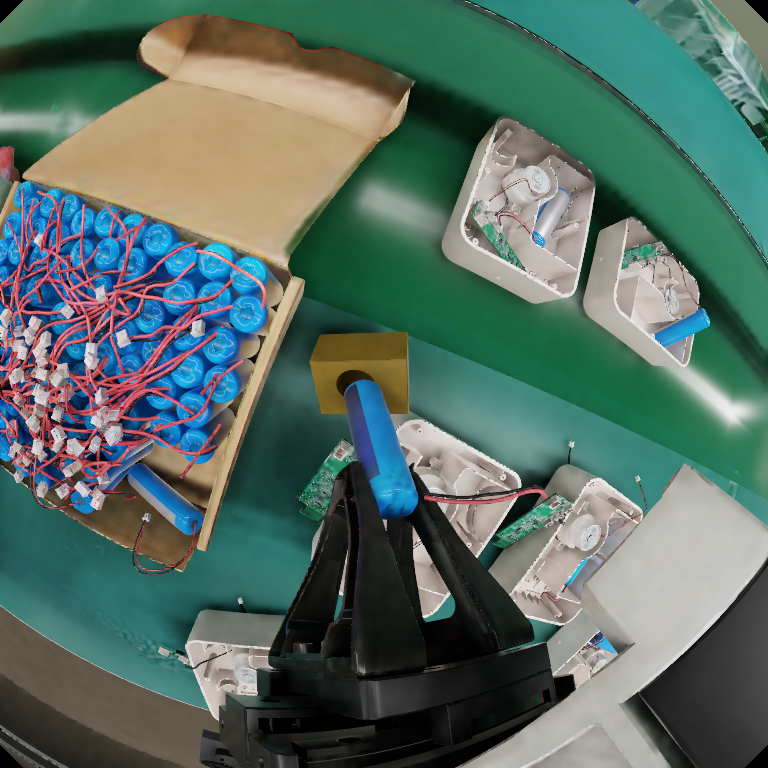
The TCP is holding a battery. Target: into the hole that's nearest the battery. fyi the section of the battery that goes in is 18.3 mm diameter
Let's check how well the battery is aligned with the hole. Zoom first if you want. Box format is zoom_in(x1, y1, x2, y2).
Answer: zoom_in(290, 350, 450, 510)
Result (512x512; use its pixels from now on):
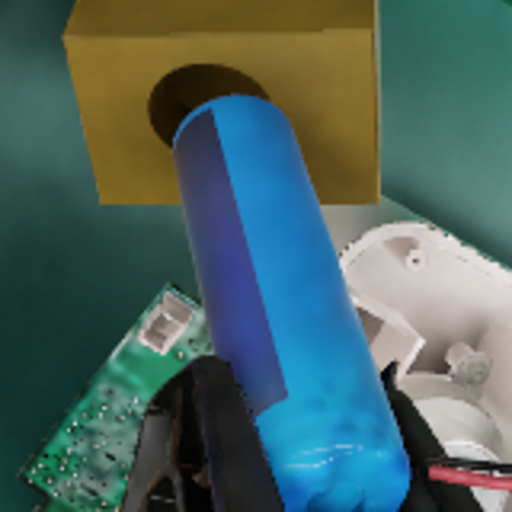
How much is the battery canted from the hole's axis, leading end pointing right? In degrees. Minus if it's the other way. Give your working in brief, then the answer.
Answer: Leading end at (232, 142)
50 mm back along its center line: (303, 396)
If it were straight, that would be at (188, 415)
The difference has a component of 109.9 px right
At about 8.55 px/mm, that's 109.9 / 8.55 = 12.9 mm
Its tail end leans asin(12.9 / 50) = 15° that way, so its leading end points left
Final answer: -15
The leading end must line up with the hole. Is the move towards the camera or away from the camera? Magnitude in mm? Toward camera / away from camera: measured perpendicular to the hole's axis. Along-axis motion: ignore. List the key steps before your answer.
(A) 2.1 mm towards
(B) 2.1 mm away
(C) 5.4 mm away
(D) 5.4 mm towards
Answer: Leading end at (232, 142), hole at (210, 114)
Gap along the axis ≈ 2.9 mm
Pushed straight in, it lands at (234, 130)
Its miss has a component of 10.9 px away from the camera
Scale that way ≈ 5.13 px/mm
Offset = 10.9 / 5.13 = 2.1 mm
Final answer: A
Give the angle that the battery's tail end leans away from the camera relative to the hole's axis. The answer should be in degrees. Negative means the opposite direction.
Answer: -6
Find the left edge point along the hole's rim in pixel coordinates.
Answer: (147, 103)
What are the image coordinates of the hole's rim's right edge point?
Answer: (274, 126)
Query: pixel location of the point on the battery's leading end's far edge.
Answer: (224, 190)
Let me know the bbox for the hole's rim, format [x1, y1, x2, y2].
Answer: [147, 63, 274, 162]
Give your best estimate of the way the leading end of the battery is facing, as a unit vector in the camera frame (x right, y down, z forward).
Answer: [-0.21, -0.57, 0.79]
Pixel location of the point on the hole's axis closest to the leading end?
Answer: (208, 127)
